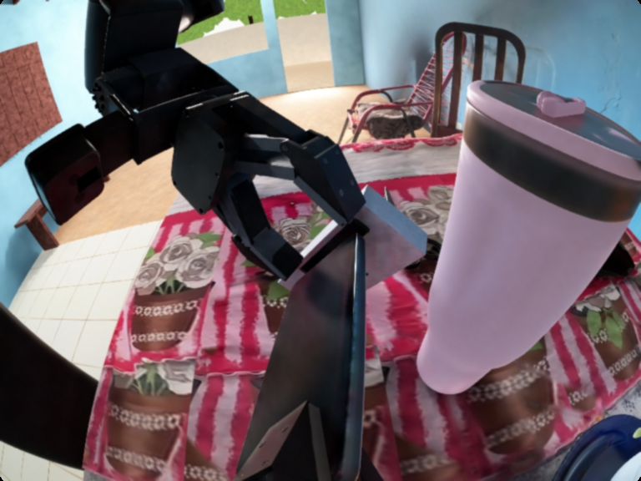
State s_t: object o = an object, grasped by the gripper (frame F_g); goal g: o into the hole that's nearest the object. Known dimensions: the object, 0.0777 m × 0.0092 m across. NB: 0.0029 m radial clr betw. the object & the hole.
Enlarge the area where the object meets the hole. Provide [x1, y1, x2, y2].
[180, 171, 490, 481]
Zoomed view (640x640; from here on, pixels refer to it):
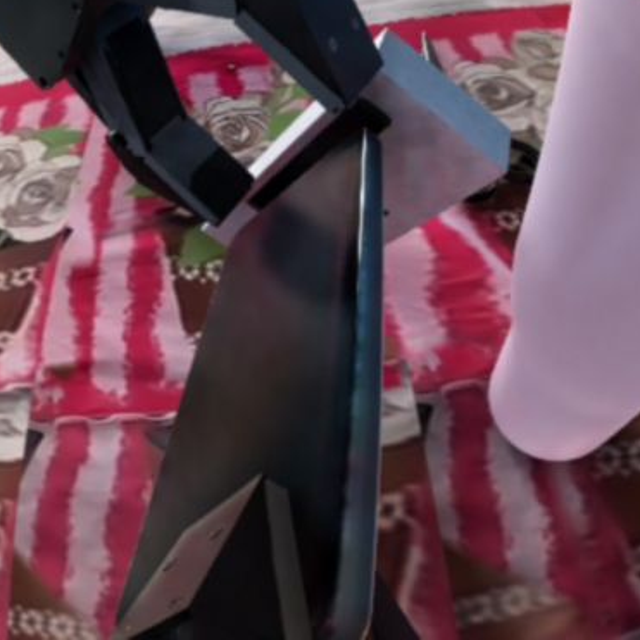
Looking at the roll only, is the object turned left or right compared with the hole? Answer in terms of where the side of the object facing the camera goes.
right
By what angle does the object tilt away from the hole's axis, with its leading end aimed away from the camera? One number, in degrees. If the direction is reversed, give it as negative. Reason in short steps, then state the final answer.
If it were straight, the object would be seen about 52° from end-on
It's seen about 36° from end-on
Its back end leans 52 - 36 = 16° toward the camera, so its leading end points away from the camera
Answer: 16
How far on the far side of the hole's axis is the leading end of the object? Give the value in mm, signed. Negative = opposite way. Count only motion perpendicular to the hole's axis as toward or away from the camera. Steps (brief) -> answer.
Leading end at (301, 187), hole at (310, 168)
Gap along the axis ≈ 12.5 mm
Pushed straight in, it lands at (312, 164)
Its miss has a component of 3.8 px toward the camera
Scale that way ≈ 1.65 px/mm
Offset = 3.8 / 1.65 = 2.3 mm
Answer: -2.3
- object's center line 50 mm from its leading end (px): (283, 281)
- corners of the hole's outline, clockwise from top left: (249, 200), (356, 101), (389, 126), (276, 218)
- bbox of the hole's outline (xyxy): [249, 101, 389, 218]
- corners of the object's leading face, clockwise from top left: (237, 228), (358, 125), (374, 139), (253, 240)
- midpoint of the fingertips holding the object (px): (261, 534)
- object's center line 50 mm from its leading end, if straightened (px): (250, 297)
